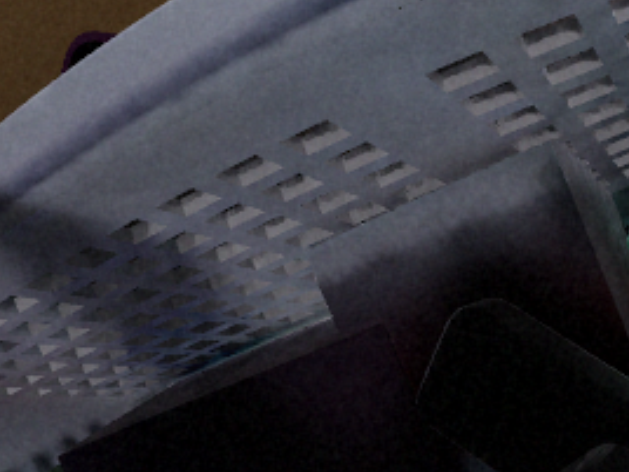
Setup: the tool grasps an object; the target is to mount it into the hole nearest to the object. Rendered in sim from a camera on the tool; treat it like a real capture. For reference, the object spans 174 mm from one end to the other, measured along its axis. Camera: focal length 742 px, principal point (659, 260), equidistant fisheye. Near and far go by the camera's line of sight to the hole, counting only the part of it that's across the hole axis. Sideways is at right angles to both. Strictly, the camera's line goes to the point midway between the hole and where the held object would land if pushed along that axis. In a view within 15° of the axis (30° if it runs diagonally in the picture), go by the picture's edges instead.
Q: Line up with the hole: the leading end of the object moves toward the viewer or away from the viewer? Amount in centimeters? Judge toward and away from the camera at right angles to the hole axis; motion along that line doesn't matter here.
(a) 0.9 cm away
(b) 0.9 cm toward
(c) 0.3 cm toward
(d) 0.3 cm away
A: c
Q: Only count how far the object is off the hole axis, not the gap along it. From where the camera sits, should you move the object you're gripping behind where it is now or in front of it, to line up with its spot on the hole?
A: In front
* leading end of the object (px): (445, 350)
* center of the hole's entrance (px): (91, 92)
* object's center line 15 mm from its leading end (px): (518, 398)
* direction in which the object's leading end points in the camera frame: [-0.86, -0.49, 0.16]
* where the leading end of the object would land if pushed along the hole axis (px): (102, 92)
